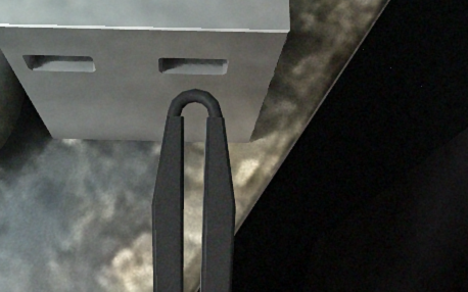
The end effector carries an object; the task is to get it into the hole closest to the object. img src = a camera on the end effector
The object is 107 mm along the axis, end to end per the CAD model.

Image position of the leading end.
[195, 88]

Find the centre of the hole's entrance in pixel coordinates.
[193, 66]

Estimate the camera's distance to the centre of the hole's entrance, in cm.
17.9 cm

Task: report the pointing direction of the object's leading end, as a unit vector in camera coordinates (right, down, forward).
[0.03, -0.96, 0.28]

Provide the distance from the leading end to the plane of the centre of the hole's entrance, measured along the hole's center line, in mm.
12.9

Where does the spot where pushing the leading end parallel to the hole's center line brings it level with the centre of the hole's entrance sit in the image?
[196, 48]

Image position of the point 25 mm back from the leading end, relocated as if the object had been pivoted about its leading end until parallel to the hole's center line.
[194, 173]

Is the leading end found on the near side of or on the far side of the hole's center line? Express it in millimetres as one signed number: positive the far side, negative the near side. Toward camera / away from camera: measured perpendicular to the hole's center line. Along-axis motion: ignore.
-11.4
